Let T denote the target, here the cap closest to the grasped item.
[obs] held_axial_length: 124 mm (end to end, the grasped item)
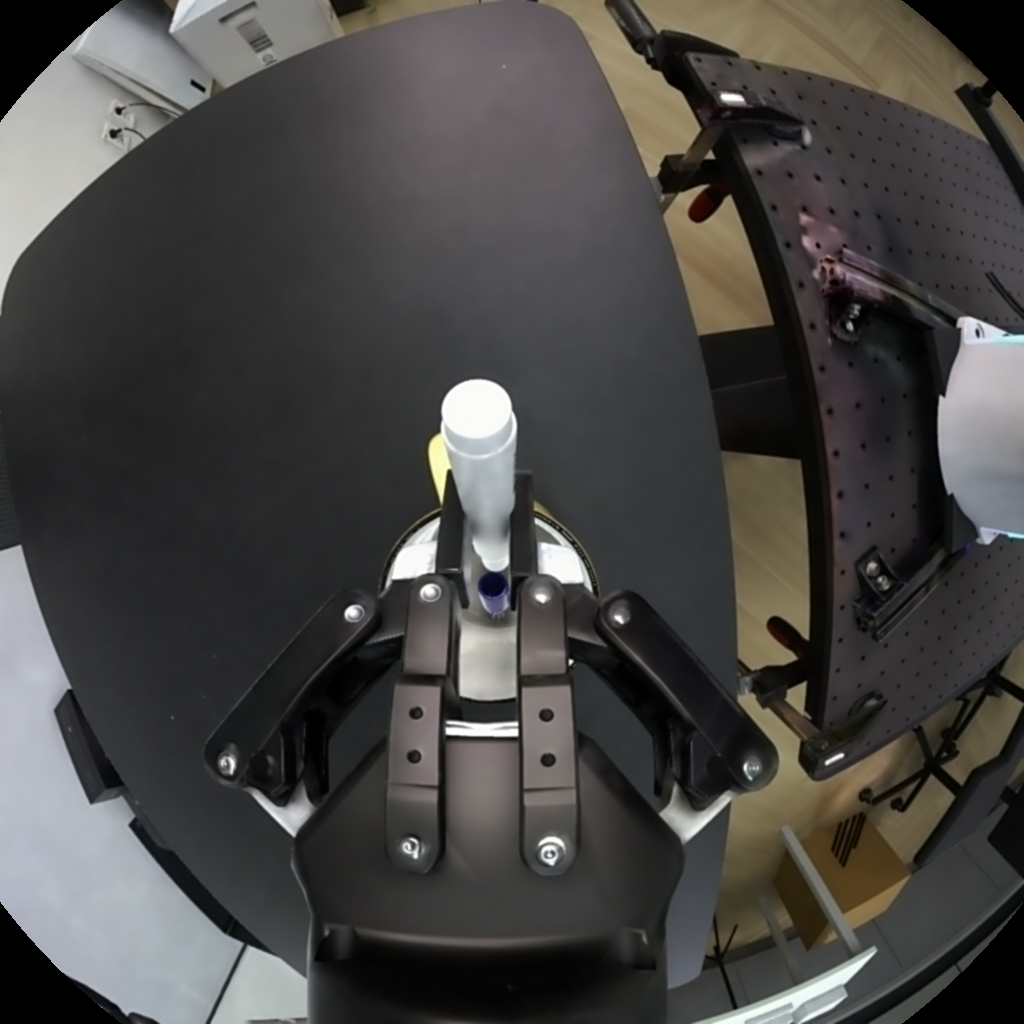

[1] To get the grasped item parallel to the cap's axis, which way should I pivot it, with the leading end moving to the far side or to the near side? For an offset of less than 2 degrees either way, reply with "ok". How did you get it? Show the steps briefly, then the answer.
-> If it were straight, the grasped item would be seen about 24° from end-on
It's seen about 13° from end-on
Its back end leans 24 - 13 = 11° to the near side, so its leading end points to the far side
So: Near side

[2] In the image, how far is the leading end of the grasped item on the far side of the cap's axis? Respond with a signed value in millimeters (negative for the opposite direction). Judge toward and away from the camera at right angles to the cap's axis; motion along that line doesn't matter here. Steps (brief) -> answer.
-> Leading end at [495, 558], cap at [492, 585]
Gap along the axis ≈ 38.3 mm
Pushed straight in, it lands at [500, 588]
Its miss has a component of 3.6 px to the near side
Scale that way ≈ 1.8 px/mm
Offset = 3.6 / 1.8 = 2.0 mm
So: -2.0

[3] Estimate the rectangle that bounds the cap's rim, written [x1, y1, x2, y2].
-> [480, 574, 505, 597]

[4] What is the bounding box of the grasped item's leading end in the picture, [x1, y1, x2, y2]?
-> [482, 545, 509, 571]

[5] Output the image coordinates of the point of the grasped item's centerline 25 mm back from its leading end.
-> [493, 544]

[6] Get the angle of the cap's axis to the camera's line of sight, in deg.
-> 21

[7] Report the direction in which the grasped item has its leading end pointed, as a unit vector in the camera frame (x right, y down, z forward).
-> [-0.01, 0.32, 0.95]

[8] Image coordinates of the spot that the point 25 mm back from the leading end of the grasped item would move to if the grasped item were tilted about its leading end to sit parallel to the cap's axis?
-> [491, 532]
